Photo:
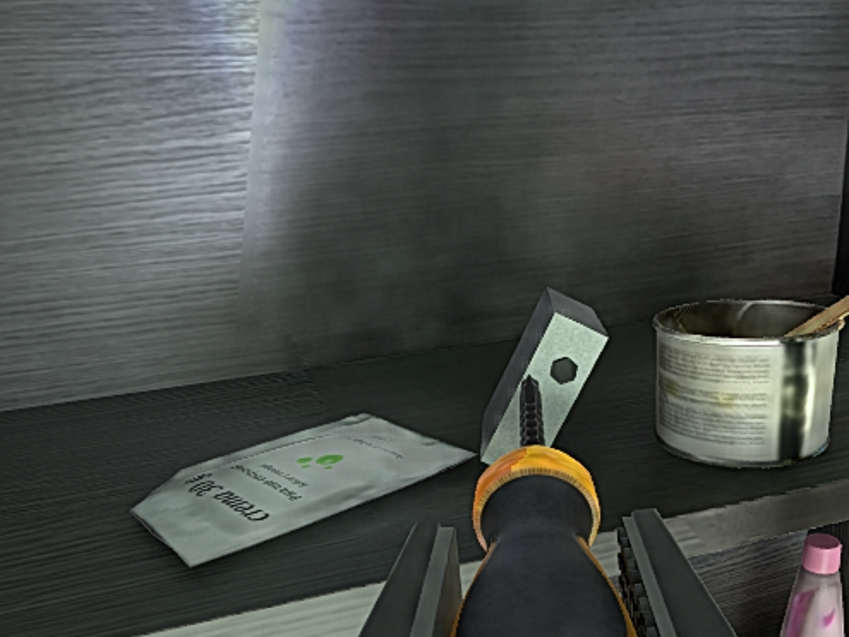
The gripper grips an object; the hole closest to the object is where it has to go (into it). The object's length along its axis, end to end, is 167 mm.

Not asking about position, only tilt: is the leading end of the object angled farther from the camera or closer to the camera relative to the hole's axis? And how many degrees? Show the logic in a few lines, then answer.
If it were straight, the object would be seen about 17° from end-on
It's seen about 21° from end-on
Its back end leans 21 - 17 = 4° farther from the camera, so its leading end points closer to the camera
Final answer: closer, 4 deg
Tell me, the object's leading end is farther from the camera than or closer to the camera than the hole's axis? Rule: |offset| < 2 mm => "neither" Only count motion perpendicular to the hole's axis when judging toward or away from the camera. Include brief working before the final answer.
Leading end at (529, 377), hole at (563, 370)
Gap along the axis ≈ 26.5 mm
Pushed straight in, it lands at (526, 354)
Its miss has a component of 23.6 px closer to the camera
Scale that way ≈ 2.88 px/mm
Offset = 23.6 / 2.88 = 8.2 mm
Final answer: closer
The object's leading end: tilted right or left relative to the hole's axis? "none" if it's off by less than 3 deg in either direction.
none
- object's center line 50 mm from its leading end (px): (533, 454)
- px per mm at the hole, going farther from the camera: 2.8
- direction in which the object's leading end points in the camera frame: [0.00, -0.46, 0.89]
